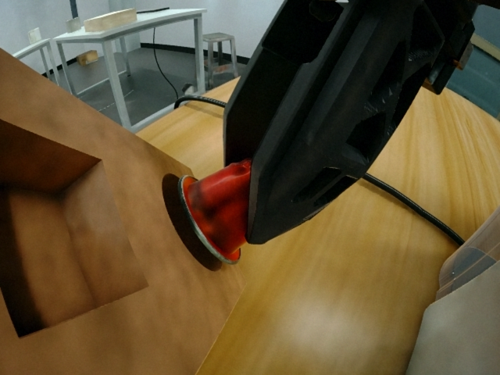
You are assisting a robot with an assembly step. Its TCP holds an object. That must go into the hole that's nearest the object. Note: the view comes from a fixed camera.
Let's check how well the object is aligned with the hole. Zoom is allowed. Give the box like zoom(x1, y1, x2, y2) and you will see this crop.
zoom(120, 150, 290, 320)
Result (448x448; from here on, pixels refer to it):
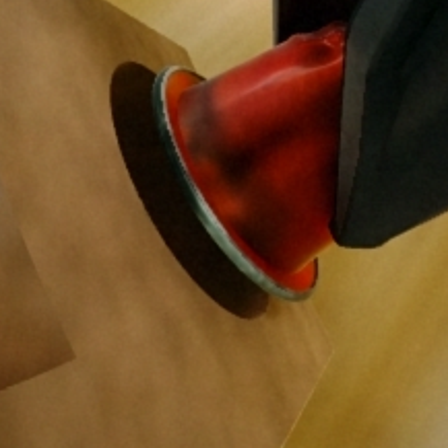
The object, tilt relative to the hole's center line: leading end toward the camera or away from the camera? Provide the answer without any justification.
away
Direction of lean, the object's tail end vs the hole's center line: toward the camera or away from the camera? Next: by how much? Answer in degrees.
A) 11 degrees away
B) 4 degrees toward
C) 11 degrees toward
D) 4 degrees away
B
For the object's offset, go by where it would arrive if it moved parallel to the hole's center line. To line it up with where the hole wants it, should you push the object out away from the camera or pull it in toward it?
Pull in
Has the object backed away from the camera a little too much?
Yes
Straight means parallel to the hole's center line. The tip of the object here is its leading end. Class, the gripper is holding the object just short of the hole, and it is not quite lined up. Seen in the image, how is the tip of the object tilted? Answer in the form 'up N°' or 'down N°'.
down 4°
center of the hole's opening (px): (196, 187)
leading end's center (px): (236, 183)
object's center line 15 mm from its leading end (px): (328, 127)
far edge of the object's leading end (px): (267, 165)
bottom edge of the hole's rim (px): (265, 310)
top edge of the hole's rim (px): (132, 61)
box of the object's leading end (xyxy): [148, 70, 311, 304]
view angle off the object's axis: 71 degrees
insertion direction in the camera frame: [-0.88, 0.47, 0.04]
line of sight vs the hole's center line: 72 degrees
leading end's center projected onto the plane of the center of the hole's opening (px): (208, 198)
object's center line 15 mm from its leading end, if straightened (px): (332, 132)
